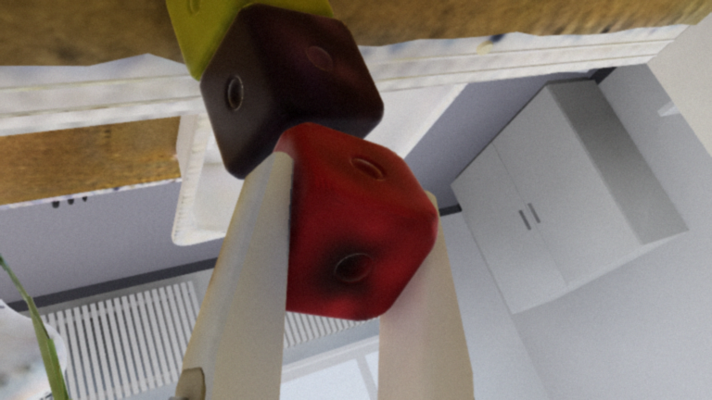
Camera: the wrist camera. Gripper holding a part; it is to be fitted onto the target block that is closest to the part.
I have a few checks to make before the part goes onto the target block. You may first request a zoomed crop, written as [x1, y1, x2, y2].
[190, 30, 500, 340]
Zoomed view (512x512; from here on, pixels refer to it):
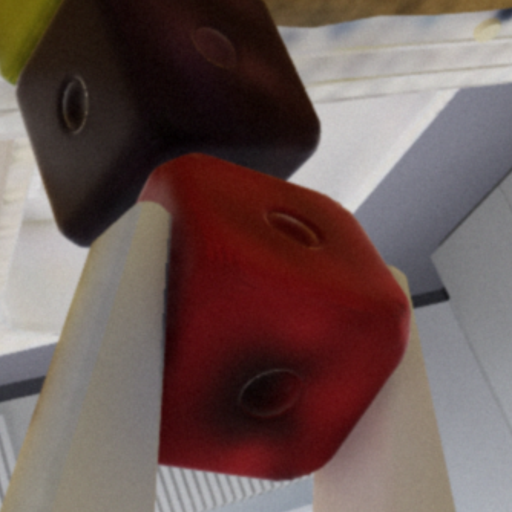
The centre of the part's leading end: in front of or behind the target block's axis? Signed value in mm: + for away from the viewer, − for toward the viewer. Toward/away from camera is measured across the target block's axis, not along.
-4.0
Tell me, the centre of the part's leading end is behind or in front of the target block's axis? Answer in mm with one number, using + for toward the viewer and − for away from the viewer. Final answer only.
4.0
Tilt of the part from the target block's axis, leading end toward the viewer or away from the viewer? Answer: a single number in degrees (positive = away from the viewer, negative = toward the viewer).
28
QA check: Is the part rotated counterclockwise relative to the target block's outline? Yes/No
No
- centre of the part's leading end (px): [214, 253]
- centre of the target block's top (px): [198, 199]
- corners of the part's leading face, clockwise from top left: [164, 136], [347, 197], [255, 348], [80, 309]
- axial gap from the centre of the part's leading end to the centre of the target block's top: 11.9 mm
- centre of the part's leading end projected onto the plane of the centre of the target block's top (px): [190, 190]
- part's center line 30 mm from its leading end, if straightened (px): [282, 428]
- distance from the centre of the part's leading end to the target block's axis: 4.1 mm
